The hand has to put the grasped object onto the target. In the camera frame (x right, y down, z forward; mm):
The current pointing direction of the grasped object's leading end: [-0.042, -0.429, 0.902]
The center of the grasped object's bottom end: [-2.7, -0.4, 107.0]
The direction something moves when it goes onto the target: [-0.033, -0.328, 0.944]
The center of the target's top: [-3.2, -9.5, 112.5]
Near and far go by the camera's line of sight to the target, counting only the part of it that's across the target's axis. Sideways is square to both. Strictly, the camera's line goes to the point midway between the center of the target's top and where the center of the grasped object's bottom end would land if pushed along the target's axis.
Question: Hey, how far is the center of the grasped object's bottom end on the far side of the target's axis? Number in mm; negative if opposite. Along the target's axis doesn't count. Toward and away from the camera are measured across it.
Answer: 7
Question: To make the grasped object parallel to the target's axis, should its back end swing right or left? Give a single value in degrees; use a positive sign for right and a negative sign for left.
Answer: 0
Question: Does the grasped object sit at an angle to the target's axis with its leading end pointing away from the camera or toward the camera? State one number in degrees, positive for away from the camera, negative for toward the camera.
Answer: -6
